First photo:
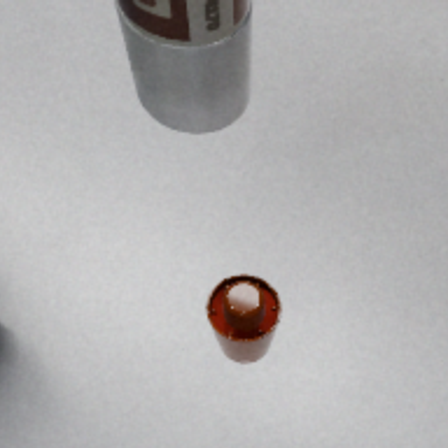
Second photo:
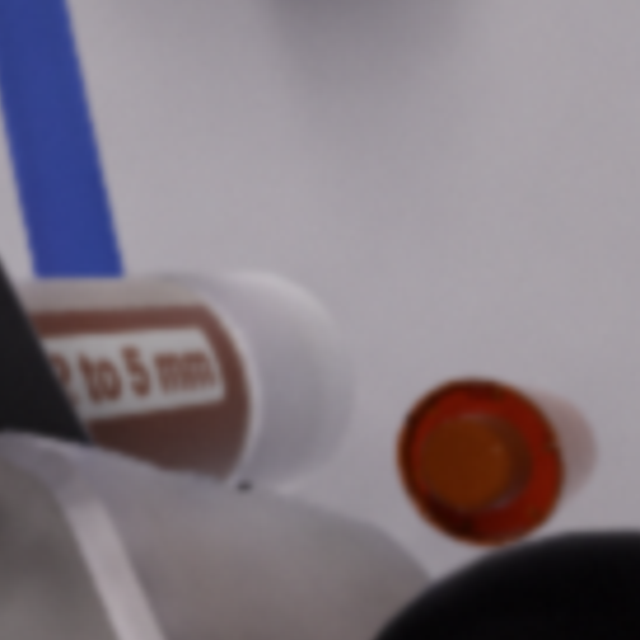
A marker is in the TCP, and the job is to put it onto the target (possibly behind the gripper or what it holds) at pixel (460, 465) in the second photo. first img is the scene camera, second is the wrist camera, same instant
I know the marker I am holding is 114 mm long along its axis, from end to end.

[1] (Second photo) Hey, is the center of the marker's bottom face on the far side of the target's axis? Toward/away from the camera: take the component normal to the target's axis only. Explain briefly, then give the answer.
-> The second photo: leading end at [251, 382], target at [460, 465]
The first photo: leading end at [195, 87], target at [243, 297]
Let g be the gap along the axis, d the offset away from the second photo's camera, and s the offset downward in the second photo
s ≈ -10.5 mm
In the second photo it looks 13.6 mm out along the axis: 0.33 g + 0.94 d + 0.08 s = 13.6
In the first photo it looks 33.4 mm out along the axis: 0.44 g - 0.77 d - 0.47 s = 33.4
Solving: g = 56.7 mm, d = -4.6 mm
So: No
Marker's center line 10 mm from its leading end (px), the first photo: [188, 35]
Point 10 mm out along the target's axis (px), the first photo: [243, 278]
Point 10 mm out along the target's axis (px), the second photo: [429, 473]
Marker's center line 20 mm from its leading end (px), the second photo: [119, 400]
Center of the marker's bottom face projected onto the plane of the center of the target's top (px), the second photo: [481, 364]
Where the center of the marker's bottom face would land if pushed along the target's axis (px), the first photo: [216, 263]
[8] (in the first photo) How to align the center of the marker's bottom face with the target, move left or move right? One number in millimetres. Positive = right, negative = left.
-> 6.1
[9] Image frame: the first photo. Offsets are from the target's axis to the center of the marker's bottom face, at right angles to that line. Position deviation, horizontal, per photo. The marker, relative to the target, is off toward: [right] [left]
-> Left
